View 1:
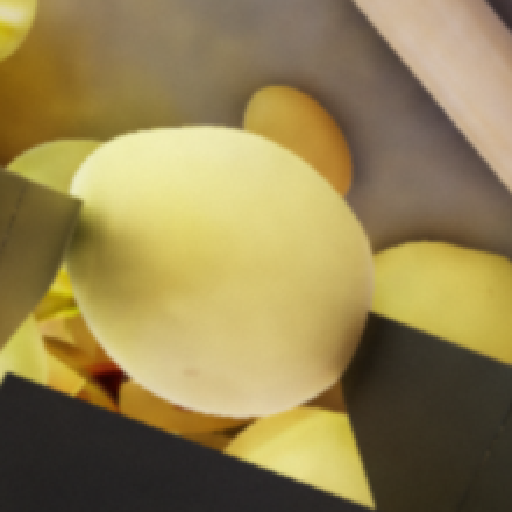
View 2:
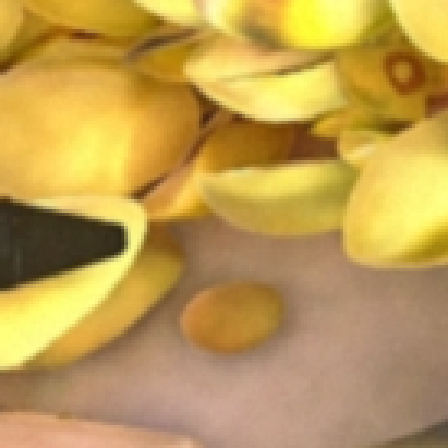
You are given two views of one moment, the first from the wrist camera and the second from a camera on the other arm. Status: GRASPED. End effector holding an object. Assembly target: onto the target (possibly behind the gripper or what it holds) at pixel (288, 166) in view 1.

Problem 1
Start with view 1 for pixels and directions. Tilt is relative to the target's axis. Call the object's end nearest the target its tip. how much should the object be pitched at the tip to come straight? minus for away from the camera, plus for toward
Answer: -8°

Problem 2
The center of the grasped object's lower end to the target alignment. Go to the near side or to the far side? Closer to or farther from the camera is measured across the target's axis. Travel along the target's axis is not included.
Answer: far side

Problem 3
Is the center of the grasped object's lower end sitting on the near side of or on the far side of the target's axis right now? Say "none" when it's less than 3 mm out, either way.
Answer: near side

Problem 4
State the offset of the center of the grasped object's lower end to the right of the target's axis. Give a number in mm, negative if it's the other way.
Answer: -5.9

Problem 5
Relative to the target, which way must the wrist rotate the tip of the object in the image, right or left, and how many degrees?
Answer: Right, 12 degrees

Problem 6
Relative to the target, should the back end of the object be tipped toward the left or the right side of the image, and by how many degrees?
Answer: Toward the left side, 12 degrees

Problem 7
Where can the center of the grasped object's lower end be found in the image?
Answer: (219, 256)

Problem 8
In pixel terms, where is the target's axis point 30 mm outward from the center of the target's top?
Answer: (265, 220)

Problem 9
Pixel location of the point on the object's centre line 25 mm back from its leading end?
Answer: (201, 358)

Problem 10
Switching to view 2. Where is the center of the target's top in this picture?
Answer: (208, 309)

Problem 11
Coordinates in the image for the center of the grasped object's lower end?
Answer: (62, 280)

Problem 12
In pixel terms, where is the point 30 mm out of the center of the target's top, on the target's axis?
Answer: (127, 292)

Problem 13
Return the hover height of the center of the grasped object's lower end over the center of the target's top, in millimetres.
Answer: 55.7 mm

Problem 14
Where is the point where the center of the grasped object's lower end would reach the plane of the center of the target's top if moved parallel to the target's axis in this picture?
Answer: (222, 313)

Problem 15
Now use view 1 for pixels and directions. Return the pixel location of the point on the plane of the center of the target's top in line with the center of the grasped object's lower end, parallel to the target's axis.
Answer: (274, 146)

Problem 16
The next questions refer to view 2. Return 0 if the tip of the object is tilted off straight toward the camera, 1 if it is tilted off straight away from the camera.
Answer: 0

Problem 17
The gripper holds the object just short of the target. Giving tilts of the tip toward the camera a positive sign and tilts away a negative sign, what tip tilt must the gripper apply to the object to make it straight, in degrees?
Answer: -14°
